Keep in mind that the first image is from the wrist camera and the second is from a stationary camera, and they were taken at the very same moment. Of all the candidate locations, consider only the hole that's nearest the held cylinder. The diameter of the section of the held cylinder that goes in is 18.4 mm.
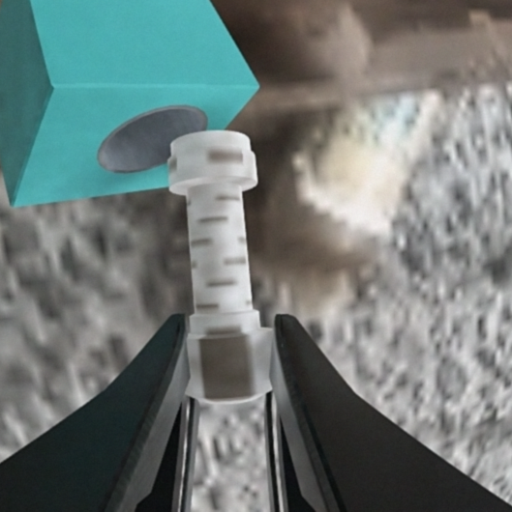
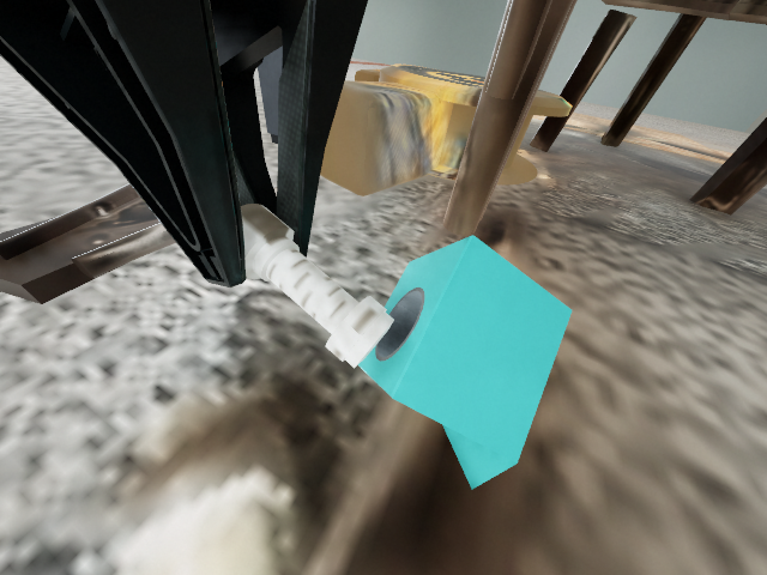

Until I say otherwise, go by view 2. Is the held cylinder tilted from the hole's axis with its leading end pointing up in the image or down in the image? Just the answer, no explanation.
down

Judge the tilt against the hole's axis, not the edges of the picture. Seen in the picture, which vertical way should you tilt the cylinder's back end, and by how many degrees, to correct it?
Down, 10°

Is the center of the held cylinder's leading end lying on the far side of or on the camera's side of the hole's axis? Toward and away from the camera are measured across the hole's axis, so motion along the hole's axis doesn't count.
camera's side

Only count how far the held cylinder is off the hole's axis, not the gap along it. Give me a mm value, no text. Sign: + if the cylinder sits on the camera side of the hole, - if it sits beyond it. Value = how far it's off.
6.9

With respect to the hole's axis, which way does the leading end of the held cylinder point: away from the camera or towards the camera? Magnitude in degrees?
towards, 19°

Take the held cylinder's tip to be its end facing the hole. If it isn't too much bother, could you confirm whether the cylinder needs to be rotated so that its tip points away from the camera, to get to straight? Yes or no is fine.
Yes

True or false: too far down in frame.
True

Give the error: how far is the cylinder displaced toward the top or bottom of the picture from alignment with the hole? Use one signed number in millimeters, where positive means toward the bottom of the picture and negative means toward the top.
+8.8 mm
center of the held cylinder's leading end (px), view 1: (209, 141)
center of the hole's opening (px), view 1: (153, 141)
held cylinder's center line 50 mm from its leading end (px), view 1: (229, 378)
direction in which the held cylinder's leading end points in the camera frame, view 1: [-0.09, -0.95, 0.31]
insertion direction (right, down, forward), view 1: [-0.42, -0.82, 0.39]
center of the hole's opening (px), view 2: (398, 322)
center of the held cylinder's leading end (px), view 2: (376, 344)
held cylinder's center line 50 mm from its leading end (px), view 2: (248, 234)
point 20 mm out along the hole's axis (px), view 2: (343, 289)
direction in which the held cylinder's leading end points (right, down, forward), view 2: [0.77, 0.63, -0.12]
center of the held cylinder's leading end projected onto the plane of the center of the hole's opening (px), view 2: (390, 353)
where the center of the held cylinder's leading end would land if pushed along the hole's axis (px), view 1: (200, 123)

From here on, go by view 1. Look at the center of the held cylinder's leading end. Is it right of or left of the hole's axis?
right
